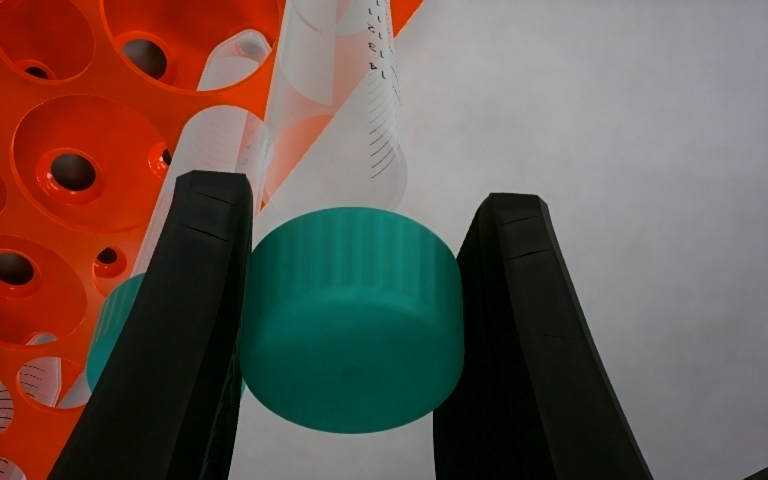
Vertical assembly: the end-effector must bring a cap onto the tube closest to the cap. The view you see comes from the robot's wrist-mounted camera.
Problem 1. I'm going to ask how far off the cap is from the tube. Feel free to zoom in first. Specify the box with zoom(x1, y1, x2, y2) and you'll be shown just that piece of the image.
zoom(160, 50, 590, 480)
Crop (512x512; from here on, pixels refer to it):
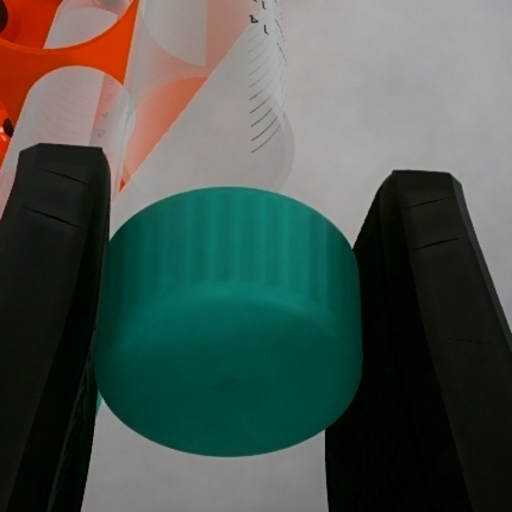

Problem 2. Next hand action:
Tilt the cap's back end 8.5° nearer to the camera, pivoting on its leading end. Shift the cap 2.3 mm to the left and 2.9 mm nearer to the camera. Then slide it straight on.

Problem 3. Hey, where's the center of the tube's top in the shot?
(204, 150)

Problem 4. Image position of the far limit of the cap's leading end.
(227, 365)

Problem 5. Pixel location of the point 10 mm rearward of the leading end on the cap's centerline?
(228, 377)

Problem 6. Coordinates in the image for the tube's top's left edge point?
(112, 149)

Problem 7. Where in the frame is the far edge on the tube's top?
(204, 226)

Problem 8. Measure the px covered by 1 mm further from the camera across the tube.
9.3

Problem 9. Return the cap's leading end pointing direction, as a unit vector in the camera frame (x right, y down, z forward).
[-0.02, -0.68, 0.73]

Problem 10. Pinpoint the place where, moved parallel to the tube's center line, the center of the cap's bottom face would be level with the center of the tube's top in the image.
(228, 177)

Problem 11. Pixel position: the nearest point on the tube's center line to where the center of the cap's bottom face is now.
(201, 253)
